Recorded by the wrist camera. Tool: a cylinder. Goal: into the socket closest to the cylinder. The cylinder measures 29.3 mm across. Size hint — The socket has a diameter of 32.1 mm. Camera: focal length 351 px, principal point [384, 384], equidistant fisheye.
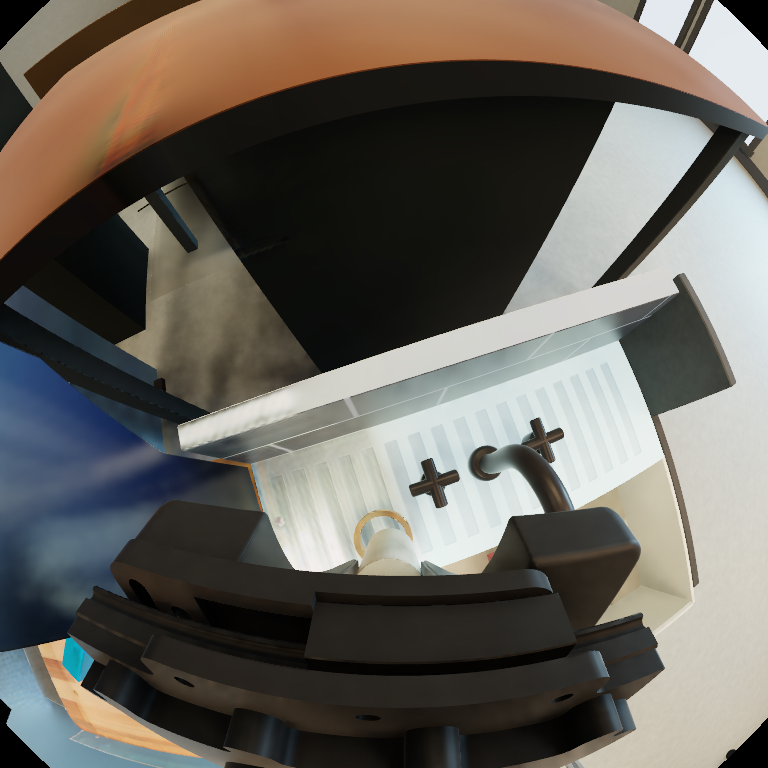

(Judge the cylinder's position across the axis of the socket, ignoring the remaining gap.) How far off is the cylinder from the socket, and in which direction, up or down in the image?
5 mm down

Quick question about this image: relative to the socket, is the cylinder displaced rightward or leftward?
It's displaced rightward.

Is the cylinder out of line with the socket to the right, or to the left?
right
